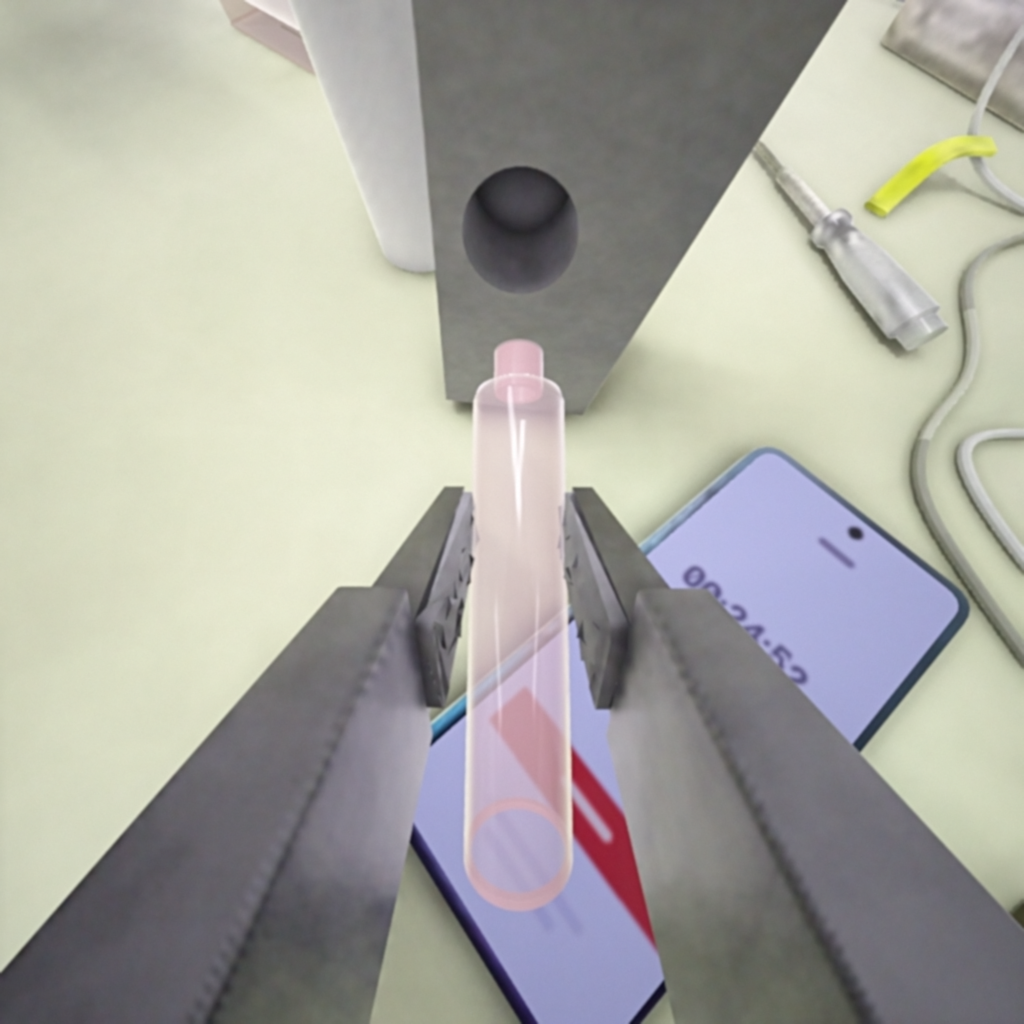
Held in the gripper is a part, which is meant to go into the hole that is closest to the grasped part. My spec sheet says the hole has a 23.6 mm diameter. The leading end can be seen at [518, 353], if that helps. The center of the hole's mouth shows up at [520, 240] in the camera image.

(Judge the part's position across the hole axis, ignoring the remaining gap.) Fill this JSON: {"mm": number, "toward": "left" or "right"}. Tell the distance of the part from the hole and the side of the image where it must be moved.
{"mm": 0.6, "toward": "left"}

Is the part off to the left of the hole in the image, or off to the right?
It's off to the right.

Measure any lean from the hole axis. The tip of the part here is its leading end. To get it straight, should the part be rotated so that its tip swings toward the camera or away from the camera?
Away from the camera

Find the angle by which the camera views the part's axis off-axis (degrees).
60

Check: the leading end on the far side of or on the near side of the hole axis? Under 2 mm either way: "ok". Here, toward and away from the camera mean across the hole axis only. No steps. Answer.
Far side

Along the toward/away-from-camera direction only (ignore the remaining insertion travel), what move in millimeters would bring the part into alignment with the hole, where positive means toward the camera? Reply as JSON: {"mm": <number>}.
{"mm": 11.8}

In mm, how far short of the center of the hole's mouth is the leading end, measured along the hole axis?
17.3 mm

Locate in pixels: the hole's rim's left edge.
[462, 238]

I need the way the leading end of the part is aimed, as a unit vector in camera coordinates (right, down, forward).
[0.00, -1.00, 0.07]

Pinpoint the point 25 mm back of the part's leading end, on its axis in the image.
[518, 462]

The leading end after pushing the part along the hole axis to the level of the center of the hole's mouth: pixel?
[520, 294]

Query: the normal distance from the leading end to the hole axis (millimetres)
11.9
